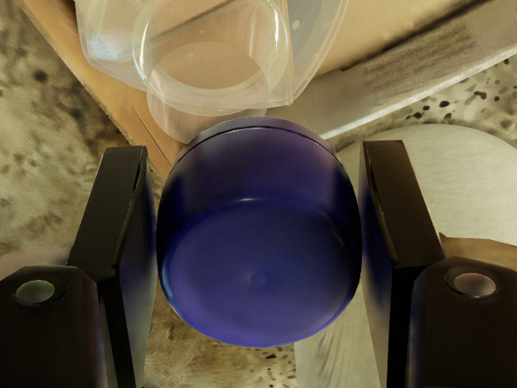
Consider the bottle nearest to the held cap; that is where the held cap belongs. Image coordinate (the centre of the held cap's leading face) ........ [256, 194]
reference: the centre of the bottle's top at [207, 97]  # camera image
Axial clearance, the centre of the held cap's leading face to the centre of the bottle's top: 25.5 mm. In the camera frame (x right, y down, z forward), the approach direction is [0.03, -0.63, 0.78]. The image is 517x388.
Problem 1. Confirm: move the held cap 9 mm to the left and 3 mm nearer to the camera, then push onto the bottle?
No. Swing the held cap's tail end 5 deg further from the camera, pivoting on its leading end. Then make that move, and slide it straight on.

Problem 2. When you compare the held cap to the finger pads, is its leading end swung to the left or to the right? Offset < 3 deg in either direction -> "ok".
ok
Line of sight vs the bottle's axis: 32 deg
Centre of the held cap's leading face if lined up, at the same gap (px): [203, 181]
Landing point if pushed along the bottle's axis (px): [254, 109]
